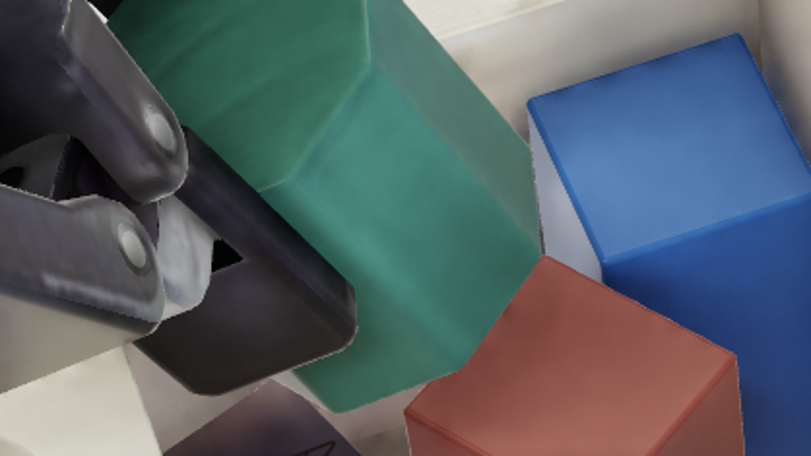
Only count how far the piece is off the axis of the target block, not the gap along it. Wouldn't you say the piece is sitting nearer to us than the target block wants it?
Yes
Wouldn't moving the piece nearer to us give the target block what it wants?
No
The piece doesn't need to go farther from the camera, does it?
Yes, it does.
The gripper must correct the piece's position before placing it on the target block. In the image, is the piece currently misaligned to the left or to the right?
To the left
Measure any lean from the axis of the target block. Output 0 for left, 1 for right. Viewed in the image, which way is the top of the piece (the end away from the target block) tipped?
0
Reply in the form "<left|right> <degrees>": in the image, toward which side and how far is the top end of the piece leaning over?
left 22.6
